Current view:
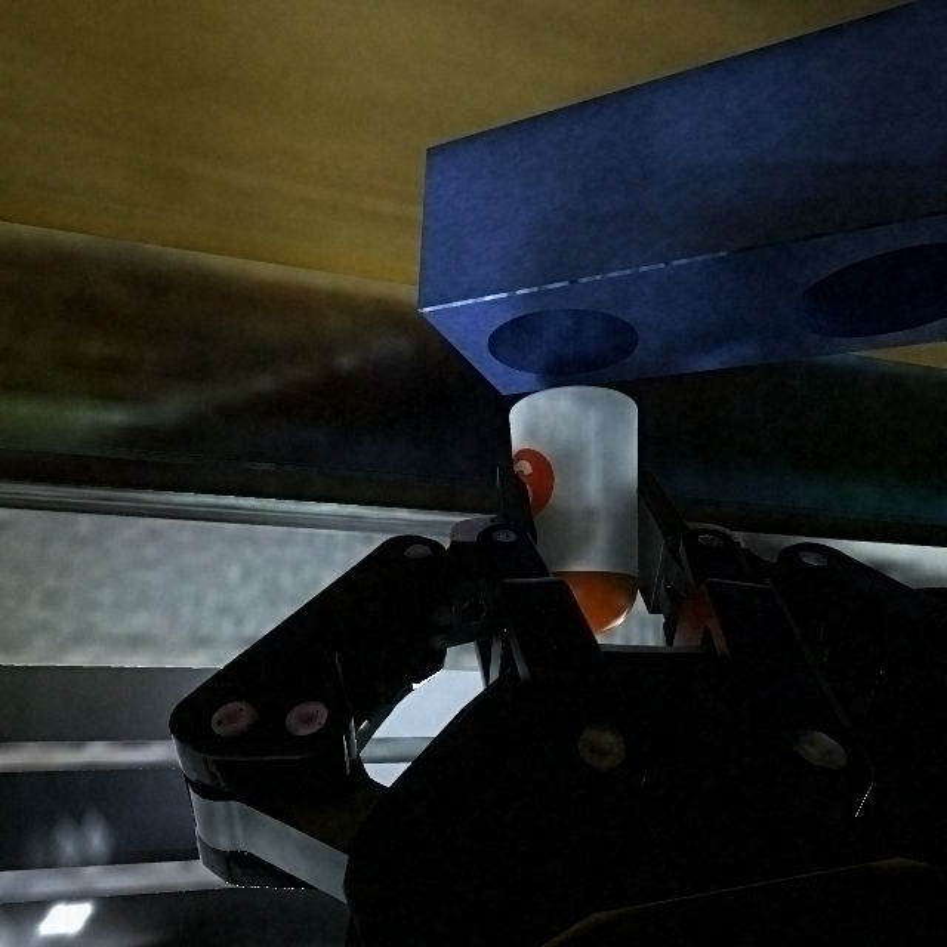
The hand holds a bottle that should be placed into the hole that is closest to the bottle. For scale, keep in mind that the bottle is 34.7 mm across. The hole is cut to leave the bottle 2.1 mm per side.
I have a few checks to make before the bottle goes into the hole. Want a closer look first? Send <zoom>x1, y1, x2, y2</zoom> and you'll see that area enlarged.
<zoom>260, 200, 720, 660</zoom>
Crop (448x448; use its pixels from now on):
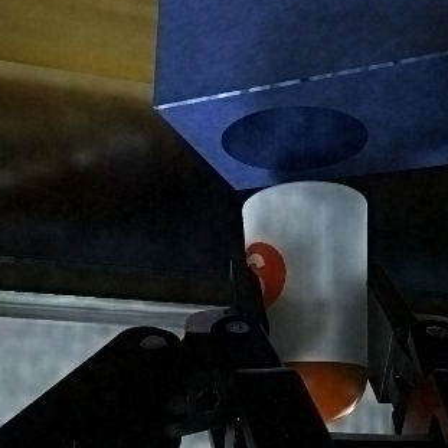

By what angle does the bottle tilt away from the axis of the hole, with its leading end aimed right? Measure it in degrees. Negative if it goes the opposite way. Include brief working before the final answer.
Leading end at [303, 207]
50 mm back along its center line: [310, 385]
If it were straight, that would be at [305, 387]
The difference has a component of 4.9 px right
At about 3.9 px/mm, that's 4.9 / 3.9 = 1.3 mm
Its tail end leans asin(1.3 / 50) = 1° that way, so its leading end points left
Final answer: -1

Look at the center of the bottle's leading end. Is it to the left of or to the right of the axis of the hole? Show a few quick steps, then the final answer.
Leading end at [303, 207], hole at [293, 142]
Gap along the axis ≈ 13.7 mm
Pushed straight in, it lands at [303, 162]
Its miss has a component of 9.8 px right
Scale that way ≈ 3.63 px/mm
Offset = 9.8 / 3.63 = 2.7 mm
Final answer: Right

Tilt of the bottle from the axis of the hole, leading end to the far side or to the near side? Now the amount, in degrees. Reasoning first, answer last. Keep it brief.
If it were straight, the bottle would be seen about 70° from end-on
It's seen about 66° from end-on
Its tail end leans 70 - 66 = 4° to the near side, so its leading end points to the far side
Final answer: 4° to the far side

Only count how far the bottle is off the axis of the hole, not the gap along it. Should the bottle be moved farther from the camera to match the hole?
No

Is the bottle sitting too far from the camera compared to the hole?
Yes
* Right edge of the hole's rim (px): [368, 139]
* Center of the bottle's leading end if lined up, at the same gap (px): [293, 190]
